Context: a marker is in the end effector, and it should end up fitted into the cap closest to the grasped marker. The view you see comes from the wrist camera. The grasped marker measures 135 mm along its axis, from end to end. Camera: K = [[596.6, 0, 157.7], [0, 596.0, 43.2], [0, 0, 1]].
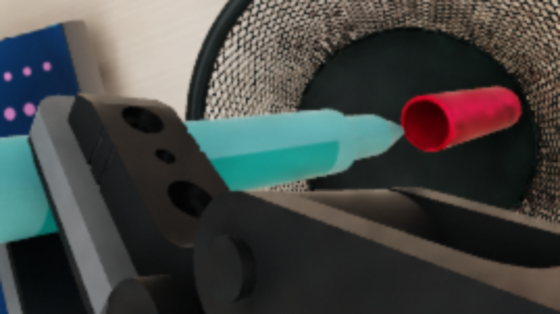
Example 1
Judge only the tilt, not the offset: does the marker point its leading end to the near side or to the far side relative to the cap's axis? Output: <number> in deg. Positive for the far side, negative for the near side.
+7
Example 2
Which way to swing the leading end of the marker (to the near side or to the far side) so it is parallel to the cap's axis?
Near side
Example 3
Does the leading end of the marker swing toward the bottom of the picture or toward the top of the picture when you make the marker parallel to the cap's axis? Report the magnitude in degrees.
Up, 2°
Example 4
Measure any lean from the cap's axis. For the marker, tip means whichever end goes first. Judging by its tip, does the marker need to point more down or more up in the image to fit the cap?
up
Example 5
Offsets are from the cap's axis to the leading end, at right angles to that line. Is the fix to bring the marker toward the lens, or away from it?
Toward the lens, 4.9 mm.
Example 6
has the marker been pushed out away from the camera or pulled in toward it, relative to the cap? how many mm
pushed out away from the camera, 4.9 mm
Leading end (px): [399, 130]
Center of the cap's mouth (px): [425, 123]
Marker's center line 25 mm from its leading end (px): [352, 137]
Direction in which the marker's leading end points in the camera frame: [0.76, 0.02, 0.65]
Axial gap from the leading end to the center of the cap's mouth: 6.0 mm
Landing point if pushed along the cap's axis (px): [411, 128]
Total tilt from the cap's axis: 7°
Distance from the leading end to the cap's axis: 4.9 mm
